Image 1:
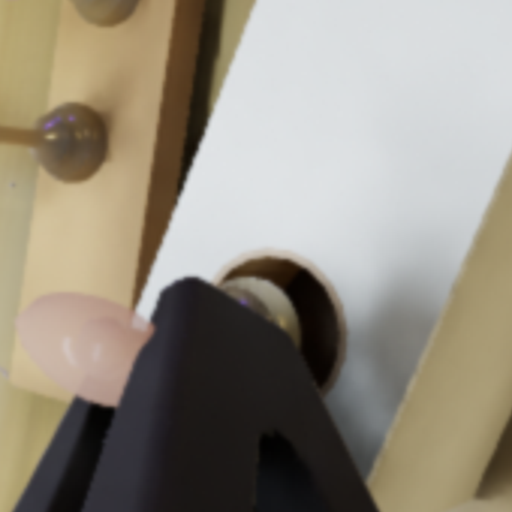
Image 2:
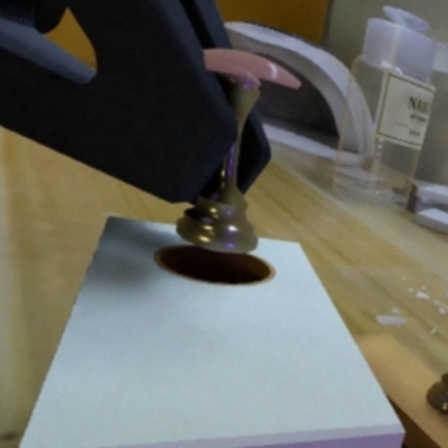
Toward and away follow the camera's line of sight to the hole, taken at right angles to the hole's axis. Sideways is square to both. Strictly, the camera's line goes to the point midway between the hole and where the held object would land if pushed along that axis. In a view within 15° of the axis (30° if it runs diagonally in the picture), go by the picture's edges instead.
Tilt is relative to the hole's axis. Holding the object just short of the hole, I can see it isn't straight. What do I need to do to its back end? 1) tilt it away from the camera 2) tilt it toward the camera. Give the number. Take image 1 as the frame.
2

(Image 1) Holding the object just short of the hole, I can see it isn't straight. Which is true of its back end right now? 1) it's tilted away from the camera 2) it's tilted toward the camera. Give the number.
1

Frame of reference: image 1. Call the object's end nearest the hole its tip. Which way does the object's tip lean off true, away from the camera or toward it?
Toward
